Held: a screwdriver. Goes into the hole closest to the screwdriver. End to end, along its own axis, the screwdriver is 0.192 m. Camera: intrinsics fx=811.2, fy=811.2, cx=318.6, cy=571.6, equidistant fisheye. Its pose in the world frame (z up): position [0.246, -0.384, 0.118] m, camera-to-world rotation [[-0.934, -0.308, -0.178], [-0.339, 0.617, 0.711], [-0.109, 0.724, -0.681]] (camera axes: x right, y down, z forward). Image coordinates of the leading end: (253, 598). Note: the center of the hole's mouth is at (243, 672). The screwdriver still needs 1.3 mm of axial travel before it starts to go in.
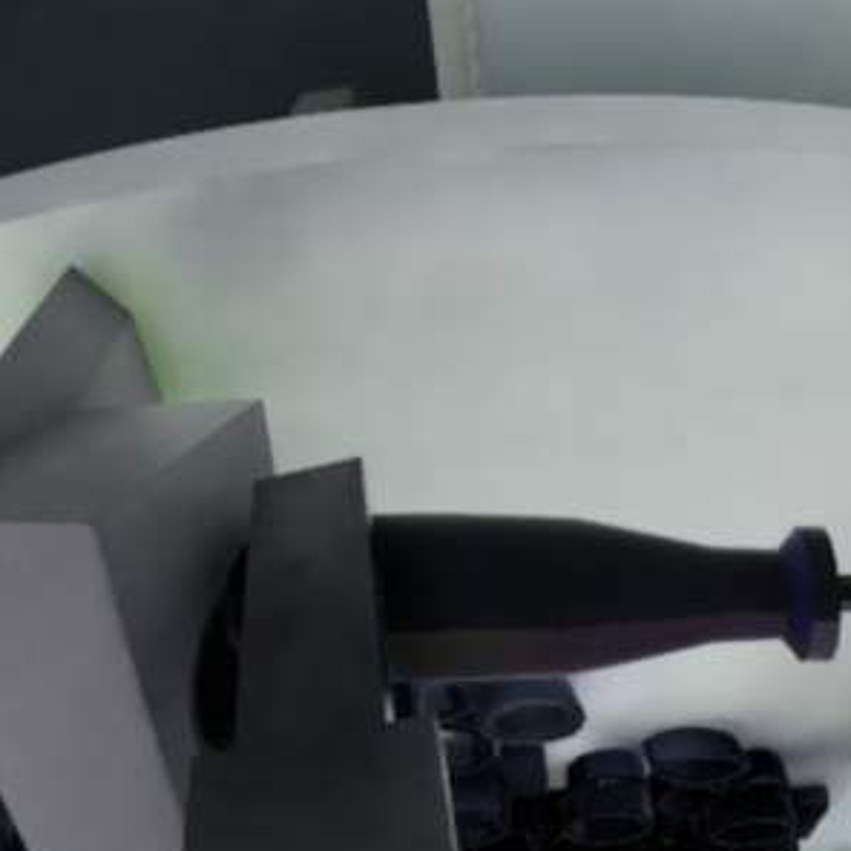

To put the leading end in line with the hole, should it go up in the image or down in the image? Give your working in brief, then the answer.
Leading end at (253, 598), hole at (243, 672)
Gap along the axis ≈ 1.3 mm
Pushed straight in, it lands at (246, 598)
Its miss has a component of 74.1 px up in the image
Scale that way ≈ 5.98 px/mm
Offset = 74.1 / 5.98 = 12.4 mm
=> down
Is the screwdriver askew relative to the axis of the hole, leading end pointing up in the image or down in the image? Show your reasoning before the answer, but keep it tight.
Leading end at (253, 598)
50 mm back along its center line: (559, 599)
If it were straight, that would be at (559, 620)
The difference has a component of 20.6 px up in the image
At about 6.85 px/mm, that's 20.6 / 6.85 = 3.0 mm
Its back end leans asin(3.0 / 50) = 3° that way, so its leading end points down in the image
=> down
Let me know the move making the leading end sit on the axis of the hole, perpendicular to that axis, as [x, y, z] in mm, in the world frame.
[-3.3, 8.1, 8.9]
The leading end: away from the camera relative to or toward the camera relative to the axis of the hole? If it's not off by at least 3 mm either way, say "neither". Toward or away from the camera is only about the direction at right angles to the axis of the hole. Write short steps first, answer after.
Leading end at (253, 598), hole at (243, 672)
Gap along the axis ≈ 1.3 mm
Pushed straight in, it lands at (246, 598)
Its miss has a component of 4.1 px toward the camera
Scale that way ≈ 2.75 px/mm
Offset = 4.1 / 2.75 = 1.5 mm
=> neither
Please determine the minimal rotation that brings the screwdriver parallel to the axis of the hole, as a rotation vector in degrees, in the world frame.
[-2, 1, -3]
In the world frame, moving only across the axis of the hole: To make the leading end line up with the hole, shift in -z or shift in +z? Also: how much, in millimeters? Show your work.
Move down in the image ≈ 12.4 mm, along [-0.20, 0.58, 0.79]
Move away from the camera ≈ 1.5 mm, along [-0.55, 0.60, -0.58]
z: 12.4 × 0.79 + 1.5 × -0.58 = 8.9 mm
=> +z, 8.9 mm
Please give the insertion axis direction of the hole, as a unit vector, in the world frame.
[0.81, 0.55, -0.20]
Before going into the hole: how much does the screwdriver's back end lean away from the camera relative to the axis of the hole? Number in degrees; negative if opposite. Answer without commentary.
-2
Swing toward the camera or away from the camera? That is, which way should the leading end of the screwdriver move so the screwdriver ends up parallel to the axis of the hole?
toward
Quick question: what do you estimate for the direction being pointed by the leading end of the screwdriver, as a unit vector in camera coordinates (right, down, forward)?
[-0.92, 0.01, 0.40]
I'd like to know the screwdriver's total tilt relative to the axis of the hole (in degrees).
4 degrees
